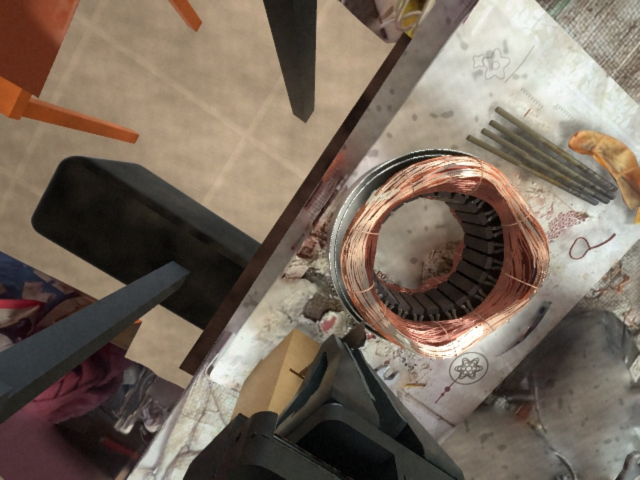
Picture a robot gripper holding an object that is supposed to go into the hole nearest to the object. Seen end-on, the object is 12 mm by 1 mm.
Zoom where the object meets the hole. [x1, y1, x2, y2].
[220, 320, 320, 420]
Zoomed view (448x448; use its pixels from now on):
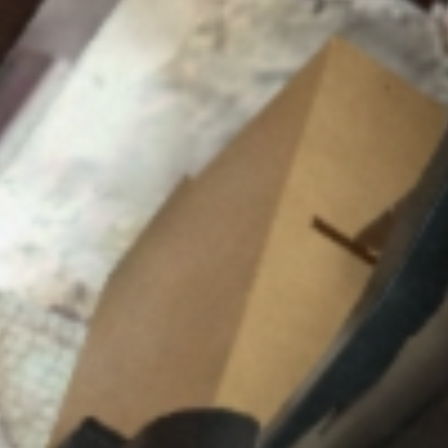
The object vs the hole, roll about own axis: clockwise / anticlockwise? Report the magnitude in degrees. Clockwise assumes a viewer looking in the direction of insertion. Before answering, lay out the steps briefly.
Across its leading end, its midline runs from [353, 239] to [419, 267]
Matched to the hole, that would run from [354, 232] to [418, 274]
So it's rolled about 11° anticlockwise
Answer: 11° anticlockwise
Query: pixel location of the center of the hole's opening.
[346, 243]
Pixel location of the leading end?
[386, 253]
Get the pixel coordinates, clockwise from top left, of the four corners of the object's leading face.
[353, 236], [419, 264], [419, 270], [352, 242]
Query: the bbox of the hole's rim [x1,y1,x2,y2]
[310, 215, 382, 271]
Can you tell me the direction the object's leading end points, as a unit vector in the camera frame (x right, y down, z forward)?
[-0.58, 0.69, 0.42]
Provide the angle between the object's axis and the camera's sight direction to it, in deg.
45
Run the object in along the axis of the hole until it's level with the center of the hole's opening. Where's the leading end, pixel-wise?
[365, 272]
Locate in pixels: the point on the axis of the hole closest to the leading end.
[367, 224]
